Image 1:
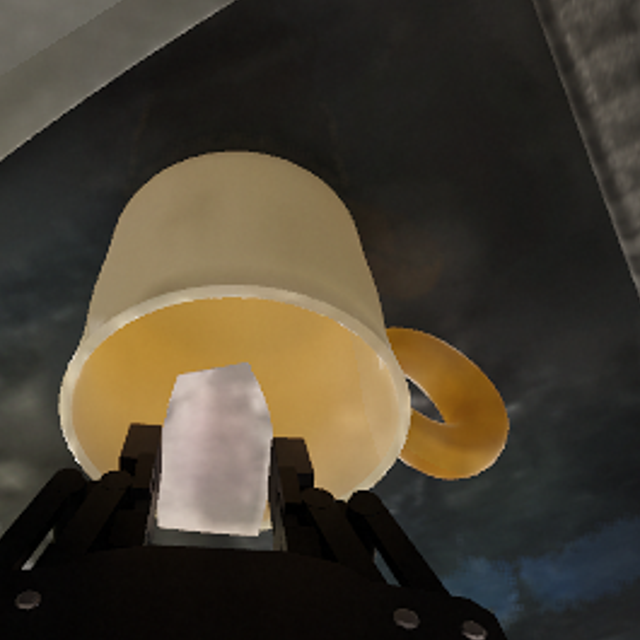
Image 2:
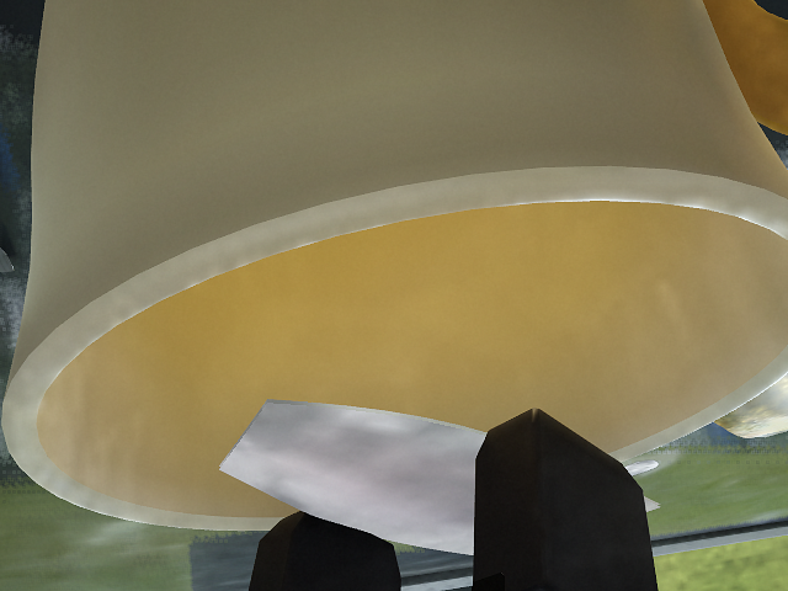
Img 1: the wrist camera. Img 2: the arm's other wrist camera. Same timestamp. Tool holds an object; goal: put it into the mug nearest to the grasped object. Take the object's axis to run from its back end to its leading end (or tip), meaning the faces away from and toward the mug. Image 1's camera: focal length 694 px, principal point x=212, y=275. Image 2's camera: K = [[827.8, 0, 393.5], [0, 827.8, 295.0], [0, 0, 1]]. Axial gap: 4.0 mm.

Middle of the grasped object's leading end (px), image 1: x=219, y=435
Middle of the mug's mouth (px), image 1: x=233, y=428
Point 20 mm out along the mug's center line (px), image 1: x=233, y=491
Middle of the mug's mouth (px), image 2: x=435, y=420
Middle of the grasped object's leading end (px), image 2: x=411, y=463
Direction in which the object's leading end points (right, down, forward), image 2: [-0.08, -0.84, 0.54]
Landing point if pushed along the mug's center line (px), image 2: x=405, y=431
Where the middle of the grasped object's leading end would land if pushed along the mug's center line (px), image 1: x=219, y=424
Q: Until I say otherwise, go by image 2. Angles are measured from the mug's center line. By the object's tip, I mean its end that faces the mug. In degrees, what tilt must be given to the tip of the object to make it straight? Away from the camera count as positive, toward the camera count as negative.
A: -5°
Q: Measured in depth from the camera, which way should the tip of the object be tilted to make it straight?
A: Toward the camera
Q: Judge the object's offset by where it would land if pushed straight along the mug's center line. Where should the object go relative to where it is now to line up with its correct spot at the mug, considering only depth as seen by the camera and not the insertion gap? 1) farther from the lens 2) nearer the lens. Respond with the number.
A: 2
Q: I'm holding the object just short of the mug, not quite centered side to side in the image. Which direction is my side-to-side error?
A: Leftward.
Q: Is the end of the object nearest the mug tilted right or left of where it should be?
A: right
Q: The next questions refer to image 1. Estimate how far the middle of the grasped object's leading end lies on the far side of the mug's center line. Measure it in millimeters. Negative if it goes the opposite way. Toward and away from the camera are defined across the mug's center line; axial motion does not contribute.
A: -1.5
